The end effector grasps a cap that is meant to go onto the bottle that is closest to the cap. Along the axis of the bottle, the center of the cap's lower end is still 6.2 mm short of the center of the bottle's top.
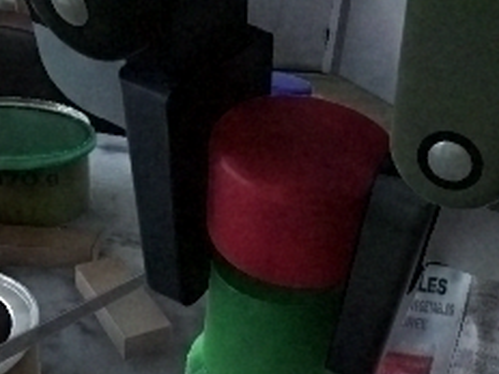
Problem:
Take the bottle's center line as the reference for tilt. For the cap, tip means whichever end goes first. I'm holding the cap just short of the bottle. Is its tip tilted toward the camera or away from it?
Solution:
Away from the camera.
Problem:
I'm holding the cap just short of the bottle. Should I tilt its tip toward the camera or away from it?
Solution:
Toward the camera.
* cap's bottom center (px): (299, 223)
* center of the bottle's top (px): (290, 261)
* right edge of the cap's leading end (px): (383, 237)
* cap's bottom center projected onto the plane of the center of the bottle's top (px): (293, 261)
